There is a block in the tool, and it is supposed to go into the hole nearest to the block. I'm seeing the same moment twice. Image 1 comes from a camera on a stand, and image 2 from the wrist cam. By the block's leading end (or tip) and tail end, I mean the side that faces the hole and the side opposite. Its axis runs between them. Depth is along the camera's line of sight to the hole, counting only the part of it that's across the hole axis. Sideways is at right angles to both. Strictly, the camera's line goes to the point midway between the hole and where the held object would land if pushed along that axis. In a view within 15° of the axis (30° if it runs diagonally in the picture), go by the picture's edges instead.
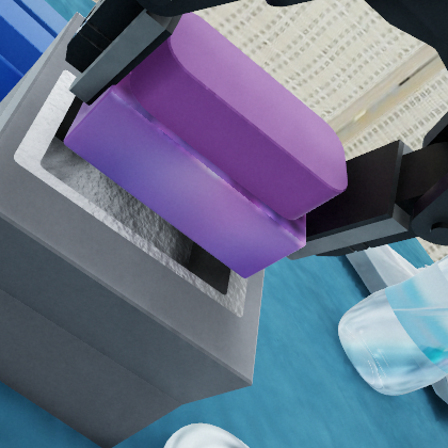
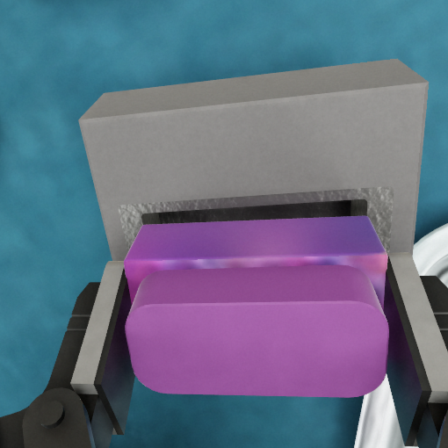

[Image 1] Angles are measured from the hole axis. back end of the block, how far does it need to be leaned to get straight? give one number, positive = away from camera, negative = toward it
-4°

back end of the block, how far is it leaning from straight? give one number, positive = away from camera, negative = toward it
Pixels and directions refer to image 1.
+4°

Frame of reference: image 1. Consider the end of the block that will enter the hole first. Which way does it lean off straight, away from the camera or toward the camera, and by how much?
Toward the camera, 4°

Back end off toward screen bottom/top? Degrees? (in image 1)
Toward screen top, 2°

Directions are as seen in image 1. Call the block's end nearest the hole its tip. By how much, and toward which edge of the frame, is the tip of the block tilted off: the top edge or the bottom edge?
2° toward the bottom edge

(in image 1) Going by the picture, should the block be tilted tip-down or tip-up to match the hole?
tip-up
